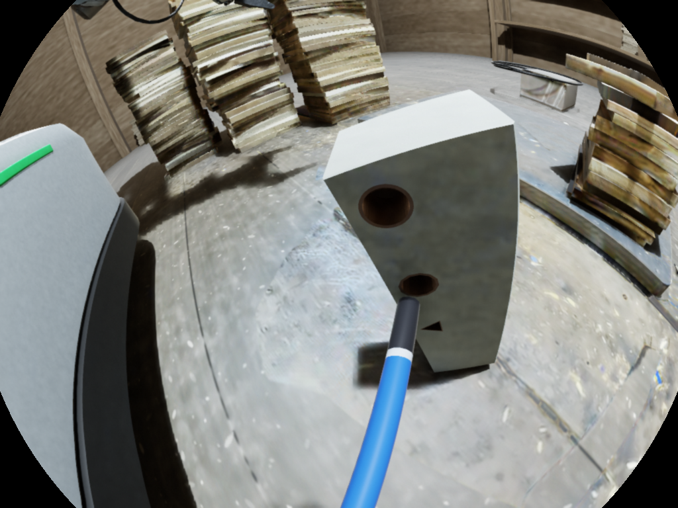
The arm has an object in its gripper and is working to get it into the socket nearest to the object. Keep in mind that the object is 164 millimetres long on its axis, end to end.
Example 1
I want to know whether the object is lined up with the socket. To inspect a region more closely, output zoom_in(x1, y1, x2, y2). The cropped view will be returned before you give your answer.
zoom_in(300, 250, 460, 410)
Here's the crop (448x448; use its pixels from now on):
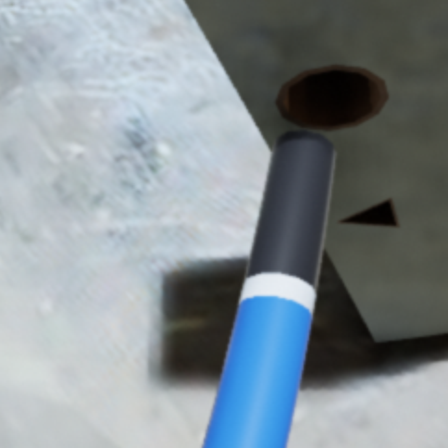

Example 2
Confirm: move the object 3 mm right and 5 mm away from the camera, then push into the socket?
No. That move goes the wrong way. Tilt the object's tail end 8° right and 8° away from the camera, pivoting on its leading end. Move the object 3 mm right and 5 mm toward the camera. Then slide it straight in.

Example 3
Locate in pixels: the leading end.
(305, 140)

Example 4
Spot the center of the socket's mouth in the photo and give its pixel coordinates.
(332, 100)

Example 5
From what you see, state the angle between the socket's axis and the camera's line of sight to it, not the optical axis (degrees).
56

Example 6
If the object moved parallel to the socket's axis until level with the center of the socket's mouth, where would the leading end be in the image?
(304, 126)

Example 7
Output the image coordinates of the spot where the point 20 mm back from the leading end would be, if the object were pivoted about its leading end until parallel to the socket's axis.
(308, 301)
